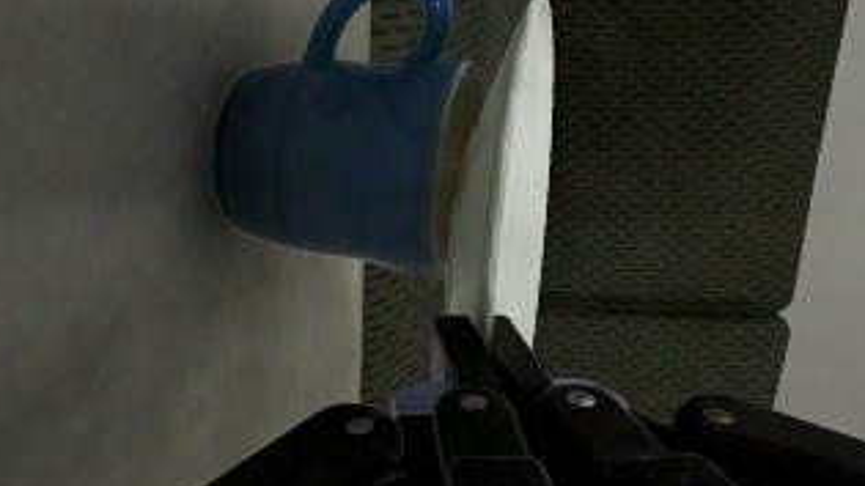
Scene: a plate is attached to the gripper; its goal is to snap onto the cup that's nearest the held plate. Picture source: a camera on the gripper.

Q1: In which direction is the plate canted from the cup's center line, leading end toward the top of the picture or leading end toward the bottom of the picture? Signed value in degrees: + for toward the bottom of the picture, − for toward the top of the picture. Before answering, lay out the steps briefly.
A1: Leading end at [468, 247]
10 mm back along its center line: [504, 251]
If it were straight, that would be at [504, 251]
The difference has a component of 0.6 px toward the top of the picture
At about 3.59 px/mm, that's 0.6 / 3.59 = 0.2 mm
Its tail end leans asin(0.2 / 10) = 1° that way, so its leading end points toward the bottom of the picture
Final answer: 1

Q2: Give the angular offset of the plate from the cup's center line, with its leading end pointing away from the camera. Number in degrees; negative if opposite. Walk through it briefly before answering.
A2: If it were straight, the plate would be seen about 81° from end-on
It's seen about 82° from end-on
Its tail end leans 82 - 81 = 1° further from the camera, so its leading end points nearer to the camera
Final answer: -1
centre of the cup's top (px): [462, 170]
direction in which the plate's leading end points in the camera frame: [-0.93, -0.08, 0.35]
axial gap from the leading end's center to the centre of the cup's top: 3.7 mm
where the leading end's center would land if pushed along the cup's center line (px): [455, 245]
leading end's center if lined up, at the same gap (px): [475, 172]
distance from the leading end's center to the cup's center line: 21.4 mm
